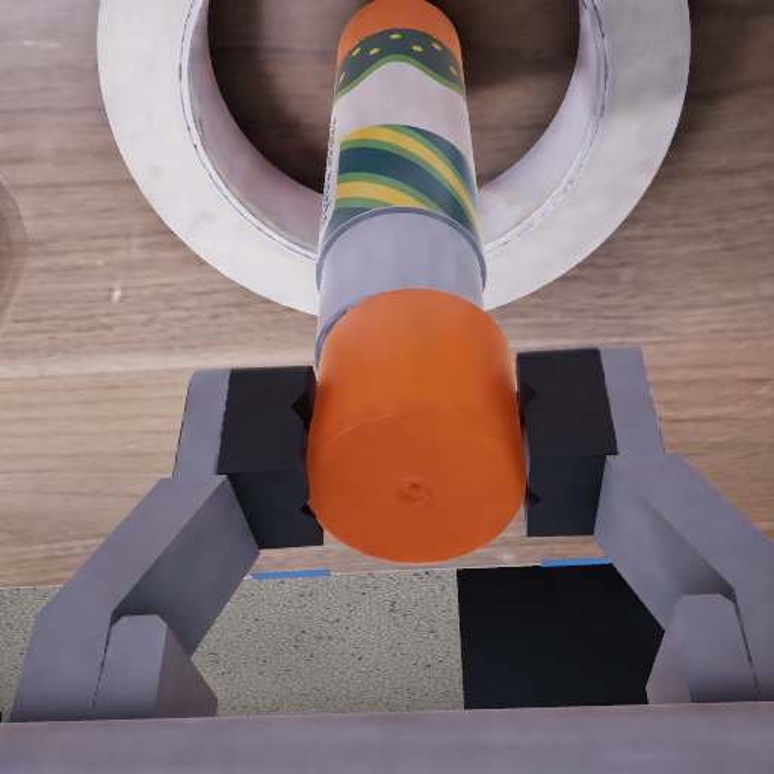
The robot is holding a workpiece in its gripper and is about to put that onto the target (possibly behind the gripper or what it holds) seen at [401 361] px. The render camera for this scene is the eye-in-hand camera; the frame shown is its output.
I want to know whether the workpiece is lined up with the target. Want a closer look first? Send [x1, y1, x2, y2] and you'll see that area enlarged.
[250, 250, 600, 600]
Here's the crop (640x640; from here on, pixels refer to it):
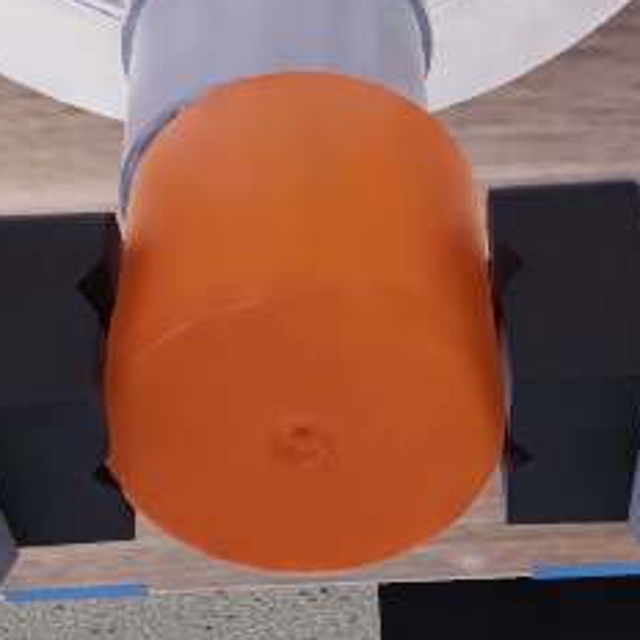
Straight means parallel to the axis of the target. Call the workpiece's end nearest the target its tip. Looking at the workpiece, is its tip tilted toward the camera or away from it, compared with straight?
away
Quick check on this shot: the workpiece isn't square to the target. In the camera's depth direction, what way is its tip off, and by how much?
Away from the camera, 7.3°
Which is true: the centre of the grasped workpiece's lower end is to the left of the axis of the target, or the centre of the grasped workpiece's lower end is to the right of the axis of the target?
right
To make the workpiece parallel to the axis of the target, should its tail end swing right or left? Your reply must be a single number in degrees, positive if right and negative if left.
1.3
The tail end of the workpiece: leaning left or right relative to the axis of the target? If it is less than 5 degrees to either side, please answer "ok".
ok
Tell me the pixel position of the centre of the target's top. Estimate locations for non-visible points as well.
[278, 203]
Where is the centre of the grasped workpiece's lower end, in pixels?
[303, 220]
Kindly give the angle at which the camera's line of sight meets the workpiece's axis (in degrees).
35.9
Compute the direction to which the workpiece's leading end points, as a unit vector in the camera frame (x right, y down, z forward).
[0.03, -0.60, 0.80]
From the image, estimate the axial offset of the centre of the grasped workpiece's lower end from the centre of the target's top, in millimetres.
2
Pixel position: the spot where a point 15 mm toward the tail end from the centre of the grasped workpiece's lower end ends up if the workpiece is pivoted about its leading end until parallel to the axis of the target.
[306, 369]
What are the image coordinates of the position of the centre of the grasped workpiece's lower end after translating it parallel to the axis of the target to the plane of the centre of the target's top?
[303, 202]
